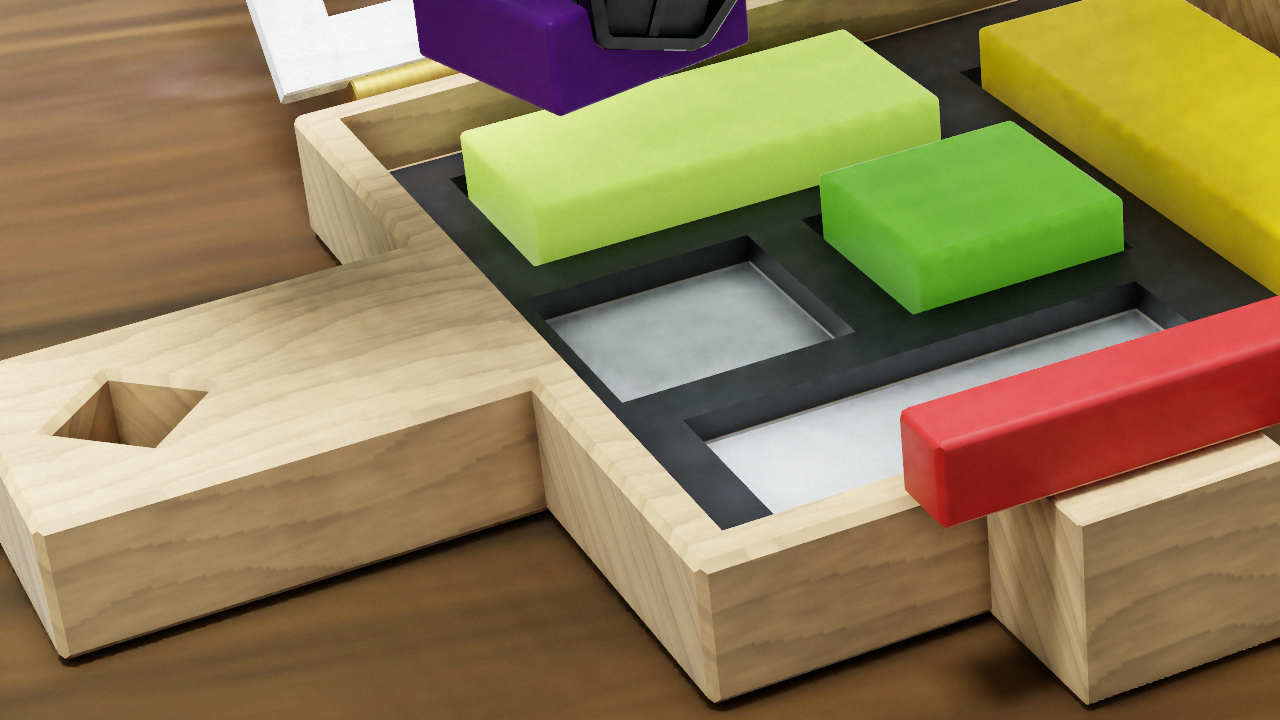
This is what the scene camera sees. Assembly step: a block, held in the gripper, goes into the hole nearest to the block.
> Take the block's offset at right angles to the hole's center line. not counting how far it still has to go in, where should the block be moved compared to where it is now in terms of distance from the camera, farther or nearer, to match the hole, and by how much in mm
nearer, 1.7 mm

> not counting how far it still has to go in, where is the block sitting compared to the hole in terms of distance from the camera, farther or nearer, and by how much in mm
farther, 1.7 mm

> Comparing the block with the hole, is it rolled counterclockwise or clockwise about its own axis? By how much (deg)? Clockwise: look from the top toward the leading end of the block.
counterclockwise, 15°

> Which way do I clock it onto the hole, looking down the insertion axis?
Clockwise

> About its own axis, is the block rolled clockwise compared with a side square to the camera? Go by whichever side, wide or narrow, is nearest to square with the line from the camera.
no

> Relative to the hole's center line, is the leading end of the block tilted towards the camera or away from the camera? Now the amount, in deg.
towards, 1°

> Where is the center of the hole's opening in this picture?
(687, 315)

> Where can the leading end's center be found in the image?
(583, 50)

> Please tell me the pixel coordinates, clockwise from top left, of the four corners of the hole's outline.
(523, 299), (747, 234), (857, 332), (621, 403)

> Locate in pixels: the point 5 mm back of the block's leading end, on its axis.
(579, 9)

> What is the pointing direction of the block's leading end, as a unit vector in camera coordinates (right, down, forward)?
[0.09, 0.88, 0.46]

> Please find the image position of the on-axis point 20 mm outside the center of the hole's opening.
(671, 162)

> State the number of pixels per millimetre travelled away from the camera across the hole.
4.0

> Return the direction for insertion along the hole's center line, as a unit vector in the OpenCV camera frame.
[0.10, 0.87, 0.48]

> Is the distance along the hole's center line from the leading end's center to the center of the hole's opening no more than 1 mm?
no

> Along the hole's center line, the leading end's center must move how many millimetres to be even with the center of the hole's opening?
34.4 mm

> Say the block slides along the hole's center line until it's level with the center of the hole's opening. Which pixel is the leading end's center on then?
(614, 316)
